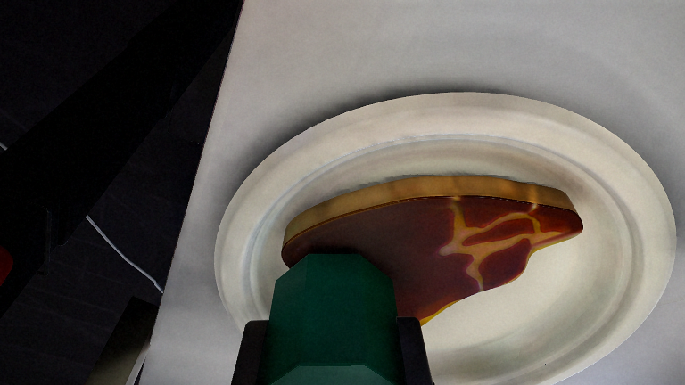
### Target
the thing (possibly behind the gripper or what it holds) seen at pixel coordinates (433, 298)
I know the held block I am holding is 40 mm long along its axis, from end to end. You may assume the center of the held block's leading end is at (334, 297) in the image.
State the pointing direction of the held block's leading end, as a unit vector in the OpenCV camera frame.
[-0.01, -0.53, 0.85]
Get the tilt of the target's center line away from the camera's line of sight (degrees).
51
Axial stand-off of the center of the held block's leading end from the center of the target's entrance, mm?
6.7 mm
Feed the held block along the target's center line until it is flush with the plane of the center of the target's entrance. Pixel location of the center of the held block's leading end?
(335, 281)
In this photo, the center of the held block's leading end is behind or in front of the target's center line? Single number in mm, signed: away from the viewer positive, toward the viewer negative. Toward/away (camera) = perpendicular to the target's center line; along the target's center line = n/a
-9.5
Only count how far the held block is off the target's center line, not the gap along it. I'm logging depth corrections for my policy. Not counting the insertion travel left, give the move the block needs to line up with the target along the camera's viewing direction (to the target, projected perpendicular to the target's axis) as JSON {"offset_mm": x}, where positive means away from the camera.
{"offset_mm": 9.5}
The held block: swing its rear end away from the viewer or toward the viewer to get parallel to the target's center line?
Away
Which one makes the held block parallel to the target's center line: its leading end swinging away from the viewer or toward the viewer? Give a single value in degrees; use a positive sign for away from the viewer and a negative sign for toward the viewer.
-6
